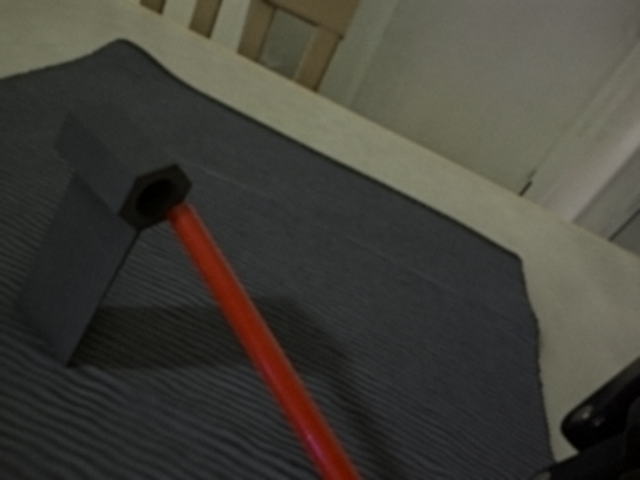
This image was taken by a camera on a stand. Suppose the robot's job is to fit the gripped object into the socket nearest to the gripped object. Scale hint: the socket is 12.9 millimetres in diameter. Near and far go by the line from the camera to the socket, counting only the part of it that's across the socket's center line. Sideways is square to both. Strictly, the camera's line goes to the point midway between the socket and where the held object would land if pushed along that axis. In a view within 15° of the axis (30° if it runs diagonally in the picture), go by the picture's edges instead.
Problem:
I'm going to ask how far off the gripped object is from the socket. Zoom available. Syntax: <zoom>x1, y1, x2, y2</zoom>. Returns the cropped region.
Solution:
<zoom>70, 150, 220, 300</zoom>
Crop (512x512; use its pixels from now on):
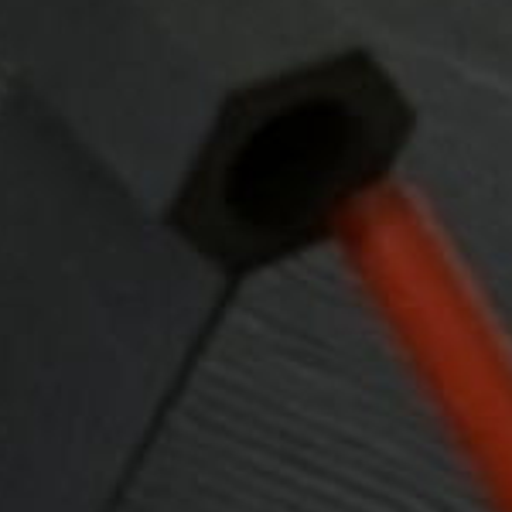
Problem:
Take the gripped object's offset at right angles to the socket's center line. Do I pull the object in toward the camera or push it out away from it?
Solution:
Pull it in toward the camera, 6 mm.
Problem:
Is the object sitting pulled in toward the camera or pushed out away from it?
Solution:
Pushed out away from the camera, 6 mm.
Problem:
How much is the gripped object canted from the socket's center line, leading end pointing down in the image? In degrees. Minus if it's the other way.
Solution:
-13
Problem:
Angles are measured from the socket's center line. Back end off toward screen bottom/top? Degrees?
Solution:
Toward screen bottom, 13°
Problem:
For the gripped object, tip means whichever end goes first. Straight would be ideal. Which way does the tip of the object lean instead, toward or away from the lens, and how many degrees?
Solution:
Toward the lens, 8°
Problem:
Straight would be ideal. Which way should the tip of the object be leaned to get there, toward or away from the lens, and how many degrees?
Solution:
Away from the lens, 8°
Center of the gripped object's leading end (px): [372, 210]
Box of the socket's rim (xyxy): [224, 98, 368, 232]
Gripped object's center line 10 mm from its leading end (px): [431, 308]
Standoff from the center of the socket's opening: 4 mm
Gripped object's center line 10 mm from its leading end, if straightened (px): [448, 285]
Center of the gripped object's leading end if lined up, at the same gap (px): [327, 195]
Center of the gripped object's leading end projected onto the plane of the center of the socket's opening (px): [343, 183]
